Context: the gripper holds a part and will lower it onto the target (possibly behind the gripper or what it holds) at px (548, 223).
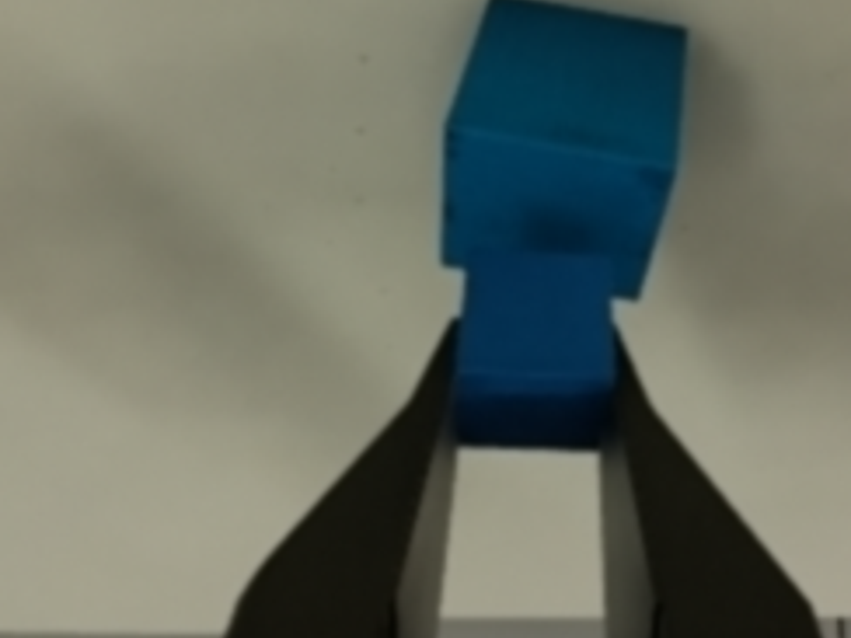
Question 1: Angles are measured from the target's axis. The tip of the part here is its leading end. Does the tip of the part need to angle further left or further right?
Further right
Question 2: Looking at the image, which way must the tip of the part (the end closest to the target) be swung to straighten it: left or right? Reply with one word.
right
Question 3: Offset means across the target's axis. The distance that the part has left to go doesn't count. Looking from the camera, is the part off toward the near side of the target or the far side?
Far side
